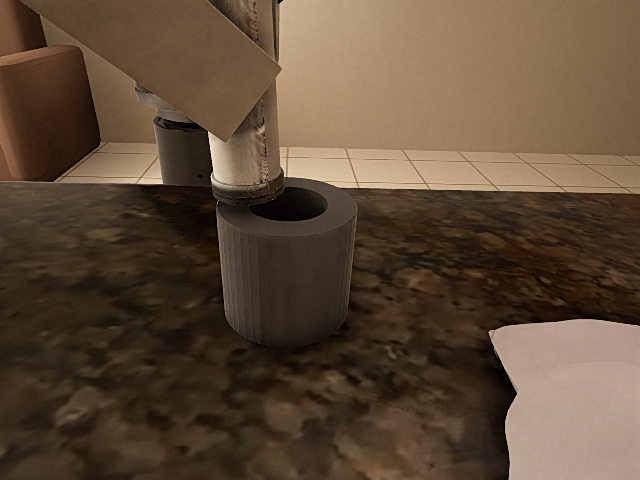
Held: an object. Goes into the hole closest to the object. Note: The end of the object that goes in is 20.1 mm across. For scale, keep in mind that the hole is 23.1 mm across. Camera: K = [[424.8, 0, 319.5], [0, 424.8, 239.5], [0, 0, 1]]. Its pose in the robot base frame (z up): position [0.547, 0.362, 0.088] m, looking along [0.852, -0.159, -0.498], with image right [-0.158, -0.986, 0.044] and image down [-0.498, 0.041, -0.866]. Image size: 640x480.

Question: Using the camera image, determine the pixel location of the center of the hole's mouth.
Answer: (287, 202)
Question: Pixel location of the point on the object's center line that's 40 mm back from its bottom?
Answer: (234, 35)
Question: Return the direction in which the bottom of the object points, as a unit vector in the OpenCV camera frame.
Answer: [0.01, 0.86, 0.51]
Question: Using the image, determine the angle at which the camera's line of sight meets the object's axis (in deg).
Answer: 67°
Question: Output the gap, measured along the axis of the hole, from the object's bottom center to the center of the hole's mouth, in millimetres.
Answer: 2.4 mm
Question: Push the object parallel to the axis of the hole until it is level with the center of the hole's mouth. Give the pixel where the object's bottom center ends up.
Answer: (249, 198)
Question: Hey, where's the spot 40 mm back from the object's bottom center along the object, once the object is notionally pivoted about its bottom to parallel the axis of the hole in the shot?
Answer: (243, 35)
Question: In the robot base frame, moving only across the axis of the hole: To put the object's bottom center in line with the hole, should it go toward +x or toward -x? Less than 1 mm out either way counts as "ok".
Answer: -x
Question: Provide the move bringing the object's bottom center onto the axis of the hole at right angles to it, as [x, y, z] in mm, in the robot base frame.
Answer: [-3.2, -10.6, 0.0]
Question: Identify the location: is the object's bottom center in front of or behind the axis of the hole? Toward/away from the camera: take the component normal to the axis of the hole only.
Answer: Behind
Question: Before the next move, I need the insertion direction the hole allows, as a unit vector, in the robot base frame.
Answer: [0.00, 0.00, -1.00]
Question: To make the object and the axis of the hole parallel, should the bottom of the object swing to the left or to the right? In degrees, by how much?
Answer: Left, 3°
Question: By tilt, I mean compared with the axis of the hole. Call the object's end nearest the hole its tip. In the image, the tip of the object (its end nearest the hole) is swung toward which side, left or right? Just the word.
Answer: right
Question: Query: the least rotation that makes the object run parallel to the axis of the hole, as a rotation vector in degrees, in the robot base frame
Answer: [3, 0, 0]
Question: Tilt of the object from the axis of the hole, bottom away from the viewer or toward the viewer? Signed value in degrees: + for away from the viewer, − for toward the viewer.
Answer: 0
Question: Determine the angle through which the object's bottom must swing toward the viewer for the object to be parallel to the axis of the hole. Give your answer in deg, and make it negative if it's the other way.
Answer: 0
